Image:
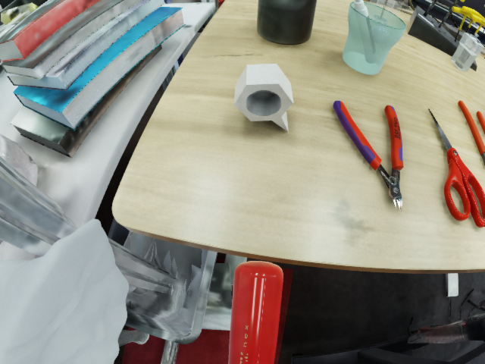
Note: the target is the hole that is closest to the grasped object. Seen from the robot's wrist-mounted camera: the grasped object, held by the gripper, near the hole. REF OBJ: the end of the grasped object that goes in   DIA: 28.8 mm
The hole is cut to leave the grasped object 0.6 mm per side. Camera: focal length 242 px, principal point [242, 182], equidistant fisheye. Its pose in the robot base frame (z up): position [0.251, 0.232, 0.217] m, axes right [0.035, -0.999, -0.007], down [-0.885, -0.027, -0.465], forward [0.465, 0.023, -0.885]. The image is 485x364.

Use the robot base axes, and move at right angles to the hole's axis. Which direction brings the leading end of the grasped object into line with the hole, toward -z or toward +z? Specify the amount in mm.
0.1 mm -z
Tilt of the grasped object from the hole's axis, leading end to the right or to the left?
right
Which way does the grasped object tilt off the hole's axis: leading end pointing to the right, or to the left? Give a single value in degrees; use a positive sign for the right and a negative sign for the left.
+3
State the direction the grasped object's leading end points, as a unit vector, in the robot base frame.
[0.96, -0.04, 0.26]
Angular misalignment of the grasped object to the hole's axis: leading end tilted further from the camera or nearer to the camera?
nearer
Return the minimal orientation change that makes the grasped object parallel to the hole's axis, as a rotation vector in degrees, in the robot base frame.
[0, 15, 2]
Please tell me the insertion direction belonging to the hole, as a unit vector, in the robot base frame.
[1.00, 0.00, 0.00]
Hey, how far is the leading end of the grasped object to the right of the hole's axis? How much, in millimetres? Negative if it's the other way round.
-3.1
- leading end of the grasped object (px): [259, 261]
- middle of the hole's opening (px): [263, 103]
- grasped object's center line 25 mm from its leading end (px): [256, 302]
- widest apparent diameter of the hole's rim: 36 px
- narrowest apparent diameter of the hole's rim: 26 px
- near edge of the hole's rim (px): [263, 90]
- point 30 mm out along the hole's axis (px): [264, 131]
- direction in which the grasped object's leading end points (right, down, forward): [0.07, -0.97, 0.22]
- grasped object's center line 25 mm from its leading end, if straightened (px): [258, 304]
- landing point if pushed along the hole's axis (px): [259, 103]
